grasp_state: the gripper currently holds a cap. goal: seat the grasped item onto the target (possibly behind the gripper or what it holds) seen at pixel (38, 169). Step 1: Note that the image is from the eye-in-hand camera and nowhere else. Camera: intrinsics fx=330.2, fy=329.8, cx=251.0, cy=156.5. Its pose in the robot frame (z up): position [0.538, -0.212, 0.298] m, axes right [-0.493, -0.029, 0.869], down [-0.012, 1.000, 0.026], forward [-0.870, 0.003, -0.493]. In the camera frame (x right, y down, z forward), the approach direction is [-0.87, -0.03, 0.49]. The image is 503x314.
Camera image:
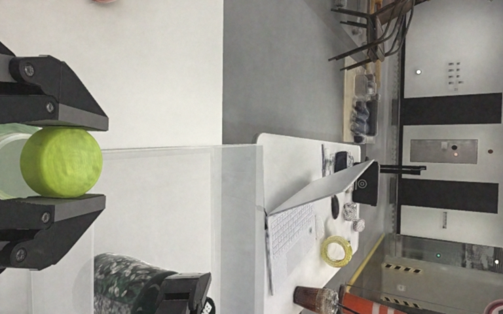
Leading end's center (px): (56, 161)
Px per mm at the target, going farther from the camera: 2.5
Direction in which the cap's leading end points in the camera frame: [-0.91, 0.00, 0.41]
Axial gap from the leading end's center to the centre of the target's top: 4.0 mm
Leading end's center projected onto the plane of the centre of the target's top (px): (51, 161)
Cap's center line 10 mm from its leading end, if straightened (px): (70, 162)
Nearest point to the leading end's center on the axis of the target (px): (44, 169)
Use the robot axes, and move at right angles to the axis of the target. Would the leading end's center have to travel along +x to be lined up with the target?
Yes
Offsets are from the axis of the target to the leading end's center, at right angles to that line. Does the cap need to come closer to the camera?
Yes.
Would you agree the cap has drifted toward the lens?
No
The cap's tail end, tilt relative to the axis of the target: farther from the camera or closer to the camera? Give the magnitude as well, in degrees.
5 deg farther
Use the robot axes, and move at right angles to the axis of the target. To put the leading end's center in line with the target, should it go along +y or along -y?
+y
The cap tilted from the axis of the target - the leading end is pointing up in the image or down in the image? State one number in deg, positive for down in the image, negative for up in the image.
2
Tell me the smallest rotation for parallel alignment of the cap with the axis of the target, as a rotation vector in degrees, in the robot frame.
[-1, 5, 0]
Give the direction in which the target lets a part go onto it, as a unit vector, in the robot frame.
[0.00, 0.00, -1.00]
